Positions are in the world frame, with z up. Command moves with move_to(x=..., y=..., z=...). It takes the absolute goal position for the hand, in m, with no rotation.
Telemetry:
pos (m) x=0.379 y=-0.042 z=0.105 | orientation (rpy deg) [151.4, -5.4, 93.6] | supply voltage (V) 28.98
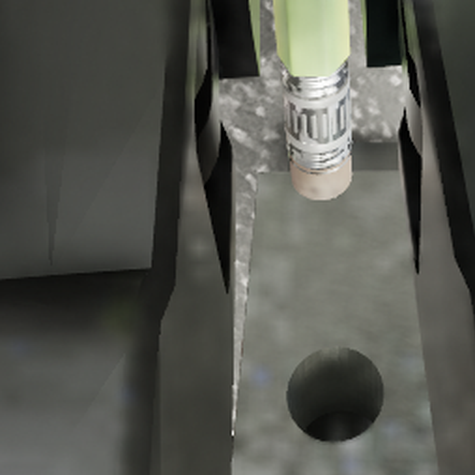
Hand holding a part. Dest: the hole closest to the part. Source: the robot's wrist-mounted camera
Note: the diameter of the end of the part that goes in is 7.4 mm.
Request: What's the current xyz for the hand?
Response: x=0.379 y=-0.042 z=0.105
